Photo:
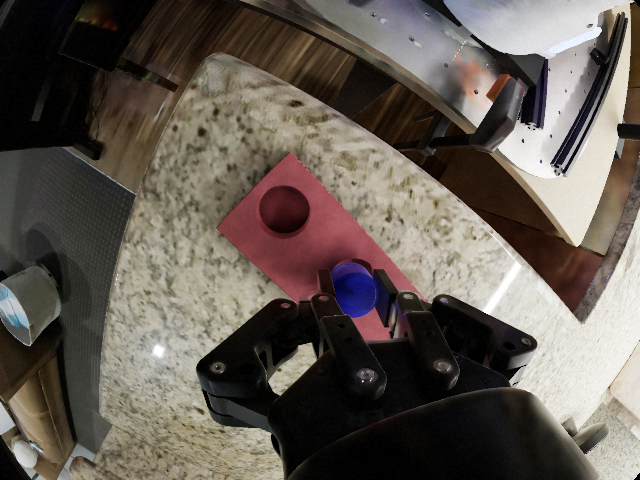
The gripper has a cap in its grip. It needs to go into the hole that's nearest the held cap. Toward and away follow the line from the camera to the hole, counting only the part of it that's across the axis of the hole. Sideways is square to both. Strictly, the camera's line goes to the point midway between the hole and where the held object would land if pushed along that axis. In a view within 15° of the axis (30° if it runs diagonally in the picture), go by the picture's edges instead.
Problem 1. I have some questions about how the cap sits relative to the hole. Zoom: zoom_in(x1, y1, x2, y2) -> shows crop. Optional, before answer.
zoom_in(280, 210, 400, 330)
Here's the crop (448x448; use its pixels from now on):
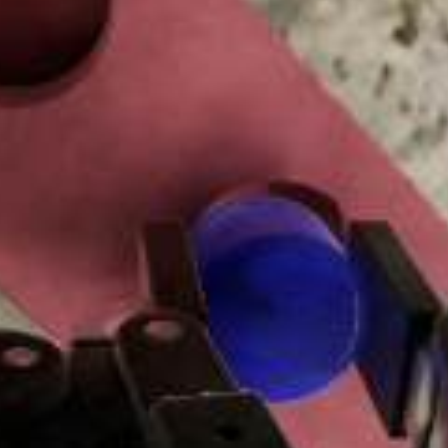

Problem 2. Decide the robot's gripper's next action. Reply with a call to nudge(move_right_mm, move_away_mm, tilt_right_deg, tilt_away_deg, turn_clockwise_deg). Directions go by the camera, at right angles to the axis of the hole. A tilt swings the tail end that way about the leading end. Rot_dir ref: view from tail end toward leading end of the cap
nudge(3.1, 3.4, -2, 5, 0)
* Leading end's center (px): (256, 277)
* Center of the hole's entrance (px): (271, 267)
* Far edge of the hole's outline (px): (300, 340)
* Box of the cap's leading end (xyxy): [171, 194, 340, 355]
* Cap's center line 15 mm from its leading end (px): (271, 307)
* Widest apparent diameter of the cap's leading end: 172 px
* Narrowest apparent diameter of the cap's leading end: 157 px
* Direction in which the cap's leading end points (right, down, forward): [-0.06, -0.18, 0.98]
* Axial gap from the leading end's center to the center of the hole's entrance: 8.0 mm
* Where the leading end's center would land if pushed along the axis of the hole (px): (249, 259)
